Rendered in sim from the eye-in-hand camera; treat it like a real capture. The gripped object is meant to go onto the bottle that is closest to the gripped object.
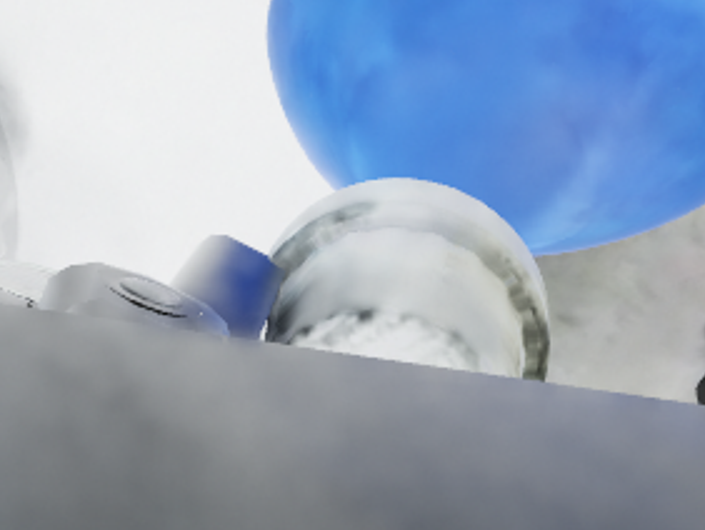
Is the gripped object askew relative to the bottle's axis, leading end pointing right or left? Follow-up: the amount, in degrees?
4° left

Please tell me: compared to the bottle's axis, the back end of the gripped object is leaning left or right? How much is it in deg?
4° right

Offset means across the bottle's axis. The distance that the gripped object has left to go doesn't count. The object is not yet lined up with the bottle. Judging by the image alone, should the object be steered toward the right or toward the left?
Toward the right

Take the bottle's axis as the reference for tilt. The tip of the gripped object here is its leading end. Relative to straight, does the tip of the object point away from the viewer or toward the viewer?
away

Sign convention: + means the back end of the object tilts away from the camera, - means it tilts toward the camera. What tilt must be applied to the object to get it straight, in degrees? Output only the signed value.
+20
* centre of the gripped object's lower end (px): (400, 320)
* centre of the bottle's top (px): (501, 169)
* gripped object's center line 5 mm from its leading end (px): (396, 341)
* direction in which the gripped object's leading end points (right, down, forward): [0.08, -0.40, 0.91]
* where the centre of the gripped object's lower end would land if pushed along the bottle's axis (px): (463, 160)
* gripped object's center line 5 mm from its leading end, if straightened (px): (386, 356)
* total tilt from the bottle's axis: 21°
